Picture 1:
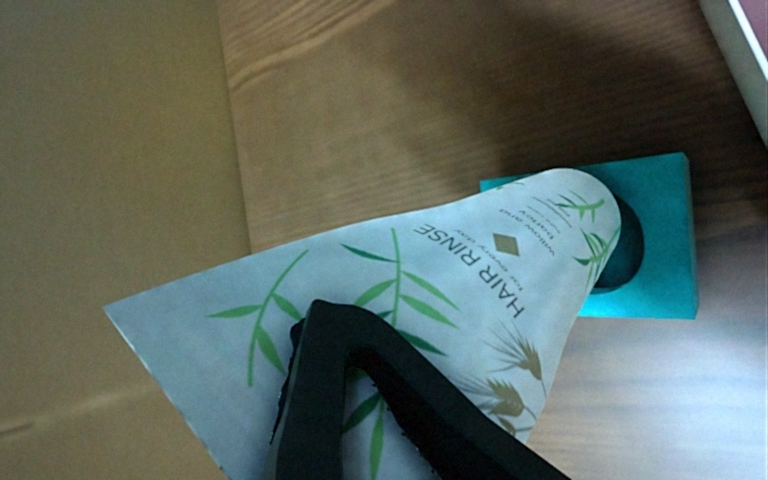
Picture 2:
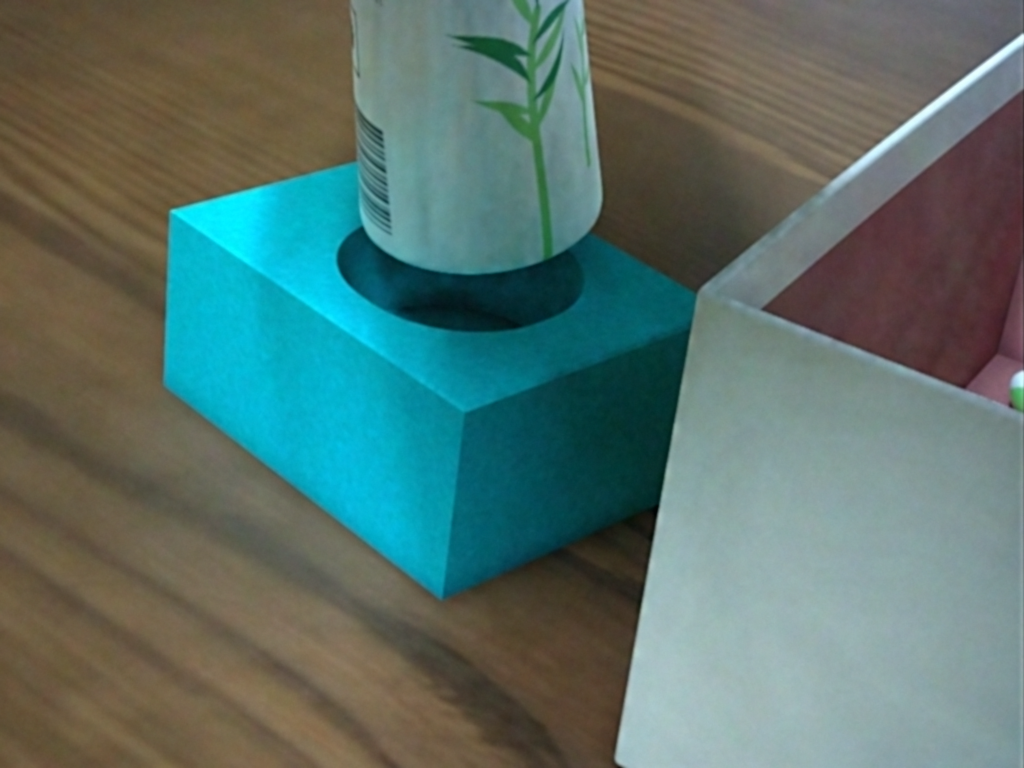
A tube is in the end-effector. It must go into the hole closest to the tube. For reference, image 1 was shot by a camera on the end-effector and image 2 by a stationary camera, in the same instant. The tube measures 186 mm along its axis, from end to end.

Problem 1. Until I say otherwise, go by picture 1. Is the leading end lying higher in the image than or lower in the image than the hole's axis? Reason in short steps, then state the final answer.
Leading end at (563, 221), hole at (583, 241)
Gap along the axis ≈ 7.5 mm
Pushed straight in, it lands at (568, 220)
Its miss has a component of 19.8 px up in the image
Scale that way ≈ 2.12 px/mm
Offset = 19.8 / 2.12 = 9.3 mm
So: higher
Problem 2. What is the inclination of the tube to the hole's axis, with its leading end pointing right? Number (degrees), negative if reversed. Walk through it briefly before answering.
Leading end at (563, 221)
50 mm back along its center line: (525, 249)
If it were straight, that would be at (526, 223)
The difference has a component of 1.8 px left
At about 2.61 px/mm, that's 1.8 / 2.61 = 0.7 mm
Its rear end leans asin(0.7 / 50) = 1° that way, so its leading end points right
So: 1
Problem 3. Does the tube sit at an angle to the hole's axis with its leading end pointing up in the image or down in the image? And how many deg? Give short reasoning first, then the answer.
Leading end at (563, 221)
50 mm back along its center line: (525, 249)
If it were straight, that would be at (526, 223)
The difference has a component of 26.0 px down in the image
At about 2.64 px/mm, that's 26.0 / 2.64 = 9.8 mm
Its rear end leans asin(9.8 / 50) = 11° that way, so its leading end points up in the image
So: up, 11°
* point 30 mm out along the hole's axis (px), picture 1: (565, 244)
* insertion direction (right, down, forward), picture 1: [0.59, -0.05, 0.81]
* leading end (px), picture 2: (481, 210)
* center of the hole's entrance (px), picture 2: (461, 267)
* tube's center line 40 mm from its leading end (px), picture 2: (468, 32)
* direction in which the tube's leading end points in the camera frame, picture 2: [0.05, 0.80, 0.60]
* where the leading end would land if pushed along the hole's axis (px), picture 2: (477, 243)
